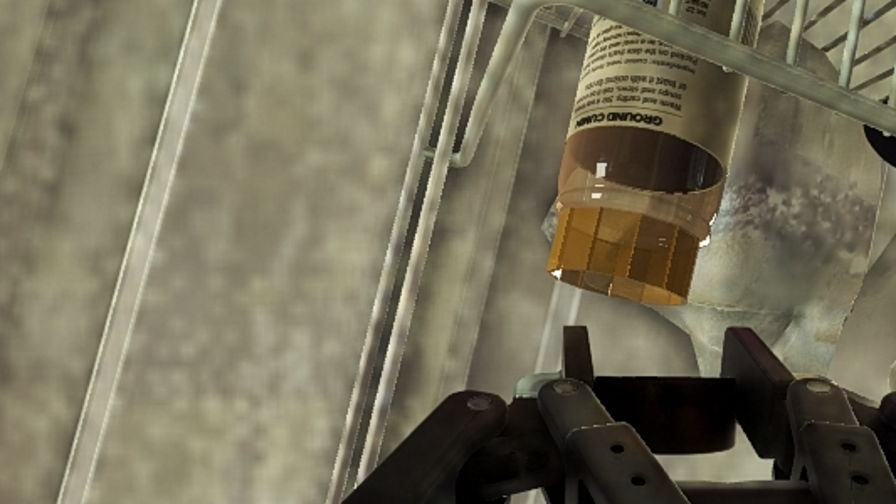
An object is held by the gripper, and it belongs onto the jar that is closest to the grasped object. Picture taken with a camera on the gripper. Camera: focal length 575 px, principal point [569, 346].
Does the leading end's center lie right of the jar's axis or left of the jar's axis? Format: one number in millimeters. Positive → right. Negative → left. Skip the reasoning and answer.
16

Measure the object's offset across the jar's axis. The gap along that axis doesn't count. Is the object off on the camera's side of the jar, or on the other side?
the other side

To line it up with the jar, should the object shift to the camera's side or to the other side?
the camera's side

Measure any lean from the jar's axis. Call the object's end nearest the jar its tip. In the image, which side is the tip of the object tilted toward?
Left

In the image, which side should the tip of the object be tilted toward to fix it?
Right

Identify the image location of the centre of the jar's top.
[616, 288]

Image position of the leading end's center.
[657, 376]

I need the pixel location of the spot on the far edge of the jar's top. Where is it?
[617, 299]

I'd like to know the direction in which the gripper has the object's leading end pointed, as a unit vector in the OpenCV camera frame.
[0.01, -1.00, 0.05]

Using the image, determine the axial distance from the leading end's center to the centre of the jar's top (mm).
20 mm

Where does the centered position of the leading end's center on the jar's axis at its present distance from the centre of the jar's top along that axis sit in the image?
[599, 362]

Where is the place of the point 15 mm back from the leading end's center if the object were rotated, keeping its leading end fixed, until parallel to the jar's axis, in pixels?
[645, 427]

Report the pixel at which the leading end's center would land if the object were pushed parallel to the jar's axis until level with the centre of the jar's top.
[672, 308]
